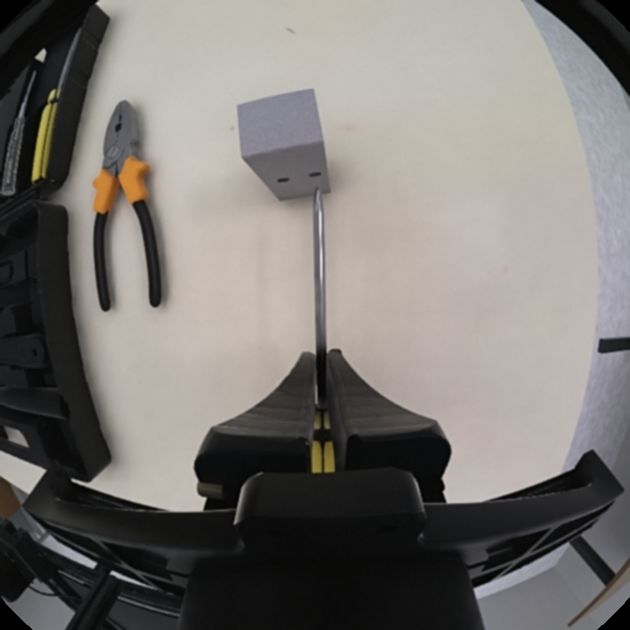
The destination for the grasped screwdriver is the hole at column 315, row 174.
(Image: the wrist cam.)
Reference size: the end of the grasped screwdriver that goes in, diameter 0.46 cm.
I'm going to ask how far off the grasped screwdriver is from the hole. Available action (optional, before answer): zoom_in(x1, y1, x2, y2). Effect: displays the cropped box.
zoom_in(230, 110, 380, 260)
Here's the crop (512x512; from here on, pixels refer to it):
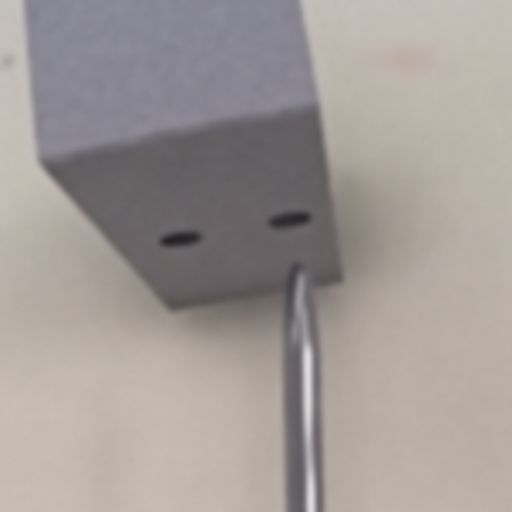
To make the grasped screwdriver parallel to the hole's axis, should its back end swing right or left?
Right
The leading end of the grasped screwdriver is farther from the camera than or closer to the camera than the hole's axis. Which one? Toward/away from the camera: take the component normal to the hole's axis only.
Closer
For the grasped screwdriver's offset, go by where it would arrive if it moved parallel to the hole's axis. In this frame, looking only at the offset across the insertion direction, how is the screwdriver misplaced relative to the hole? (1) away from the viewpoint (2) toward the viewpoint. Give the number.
2
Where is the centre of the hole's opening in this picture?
(290, 220)
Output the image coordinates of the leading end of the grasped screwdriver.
(299, 264)
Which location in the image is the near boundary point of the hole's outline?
(289, 212)
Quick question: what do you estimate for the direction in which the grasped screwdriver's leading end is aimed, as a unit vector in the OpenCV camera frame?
[-0.02, -0.99, -0.13]
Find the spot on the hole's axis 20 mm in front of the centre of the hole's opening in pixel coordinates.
(312, 363)
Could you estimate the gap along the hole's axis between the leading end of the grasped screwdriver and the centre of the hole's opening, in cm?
0.93 cm
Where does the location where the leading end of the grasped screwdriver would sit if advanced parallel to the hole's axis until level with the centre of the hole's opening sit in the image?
(288, 195)
